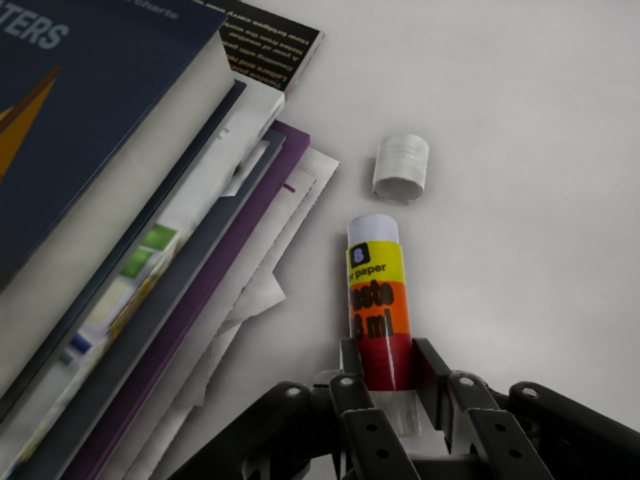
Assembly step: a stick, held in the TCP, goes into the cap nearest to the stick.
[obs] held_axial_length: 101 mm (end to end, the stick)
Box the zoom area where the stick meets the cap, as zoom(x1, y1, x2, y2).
zoom(240, 140, 530, 430)
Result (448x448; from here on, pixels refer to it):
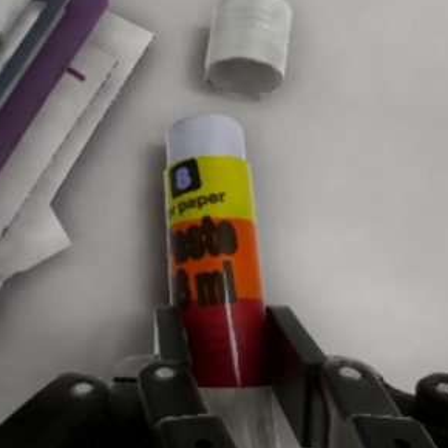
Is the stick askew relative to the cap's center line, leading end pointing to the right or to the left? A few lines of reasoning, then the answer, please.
Leading end at [203, 127]
50 mm back along its center line: [214, 270]
If it were straight, that would be at [180, 268]
The difference has a component of 33.9 px to the right
At about 3.14 px/mm, that's 33.9 / 3.14 = 10.8 mm
Its tail end leans asin(10.8 / 50) = 12° that way, so its leading end points to the left
So: left
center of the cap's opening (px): [243, 77]
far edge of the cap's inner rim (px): [239, 93]
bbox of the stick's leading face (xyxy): [169, 113, 238, 140]
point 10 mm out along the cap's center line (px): [239, 101]
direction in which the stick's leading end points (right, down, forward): [-0.02, -0.93, 0.36]
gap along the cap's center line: 23.6 mm
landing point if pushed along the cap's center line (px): [212, 69]
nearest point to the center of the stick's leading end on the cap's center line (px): [234, 136]
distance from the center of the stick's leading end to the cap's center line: 11.9 mm
